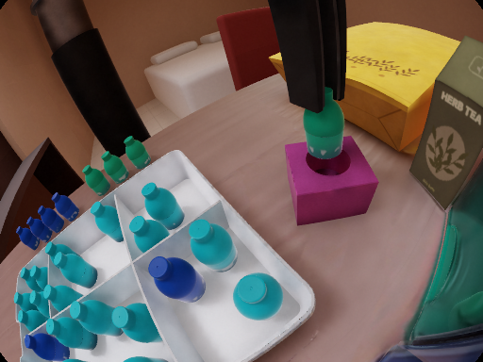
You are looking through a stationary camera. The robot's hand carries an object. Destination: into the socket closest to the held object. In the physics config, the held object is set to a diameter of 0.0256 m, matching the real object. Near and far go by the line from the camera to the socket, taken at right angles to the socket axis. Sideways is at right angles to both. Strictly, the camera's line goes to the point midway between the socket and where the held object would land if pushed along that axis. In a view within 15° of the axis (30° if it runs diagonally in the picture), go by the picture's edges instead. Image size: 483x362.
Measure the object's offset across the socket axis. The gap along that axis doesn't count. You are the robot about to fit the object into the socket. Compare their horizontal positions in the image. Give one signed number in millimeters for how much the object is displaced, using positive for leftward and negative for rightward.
+3.1 mm
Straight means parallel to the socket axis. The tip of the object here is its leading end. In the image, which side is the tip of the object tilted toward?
Right
